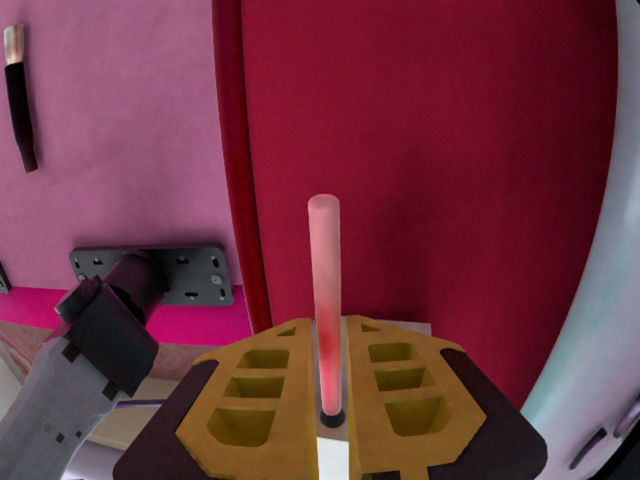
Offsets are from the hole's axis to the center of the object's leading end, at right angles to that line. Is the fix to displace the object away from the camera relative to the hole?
No

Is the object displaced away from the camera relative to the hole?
Yes

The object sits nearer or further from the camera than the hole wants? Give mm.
Further, 2.4 mm.
